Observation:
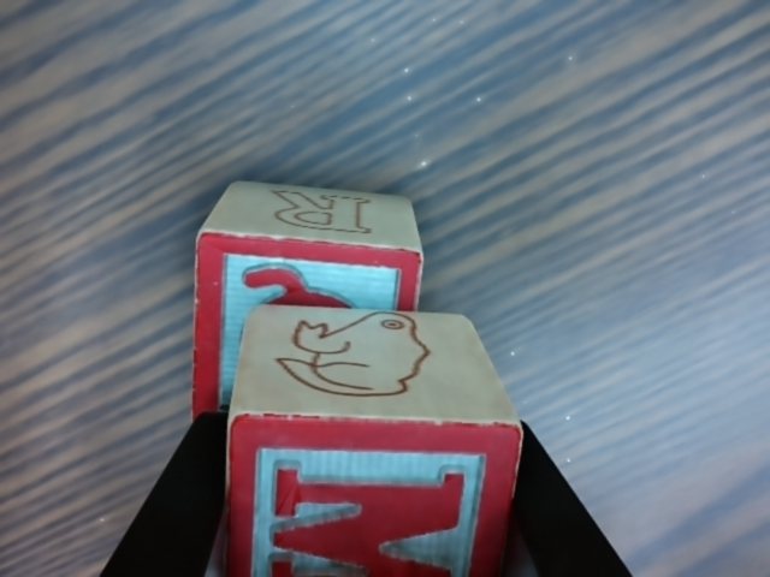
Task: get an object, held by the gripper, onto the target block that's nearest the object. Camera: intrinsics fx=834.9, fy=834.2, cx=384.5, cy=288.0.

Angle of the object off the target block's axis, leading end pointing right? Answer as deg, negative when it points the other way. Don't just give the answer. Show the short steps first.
Leading end at (352, 408)
20 mm back along its center line: (361, 490)
If it were straight, that would be at (350, 489)
The difference has a component of 11.2 px right
At about 8.62 px/mm, that's 11.2 / 8.62 = 1.3 mm
Its tail end leans asin(1.3 / 20) = 4° that way, so its leading end points left
=> -4

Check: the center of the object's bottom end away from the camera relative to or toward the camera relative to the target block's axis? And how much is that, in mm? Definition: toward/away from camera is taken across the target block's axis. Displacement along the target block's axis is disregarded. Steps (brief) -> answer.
Leading end at (352, 408), target block at (303, 344)
Gap along the axis ≈ 1.4 mm
Pushed straight on, it lands at (352, 403)
Its miss has a component of 54.9 px away from the camera
Scale that way ≈ 6.55 px/mm
Offset = 54.9 / 6.55 = 8.4 mm
=> away, 8.4 mm

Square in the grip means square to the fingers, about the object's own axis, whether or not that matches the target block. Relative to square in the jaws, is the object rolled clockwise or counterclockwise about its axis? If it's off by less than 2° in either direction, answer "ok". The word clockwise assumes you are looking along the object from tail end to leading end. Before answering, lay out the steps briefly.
Across its leading end, its midline runs from (242, 404) to (458, 411)
Square in the fingers, that would run from (242, 405) to (458, 410)
So it's rolled about 1° clockwise
=> ok

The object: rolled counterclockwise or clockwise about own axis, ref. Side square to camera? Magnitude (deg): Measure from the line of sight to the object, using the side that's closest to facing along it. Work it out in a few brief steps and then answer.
Across its leading end, its midline runs from (242, 404) to (458, 411)
Square to the camera, that would run from (244, 421) to (458, 395)
So it's rolled about 10° clockwise
=> clockwise, 10°
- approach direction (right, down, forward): [-0.03, -0.34, 0.94]
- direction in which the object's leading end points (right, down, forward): [-0.09, -0.34, 0.93]
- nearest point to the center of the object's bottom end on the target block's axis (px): (302, 348)
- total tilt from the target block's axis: 4°
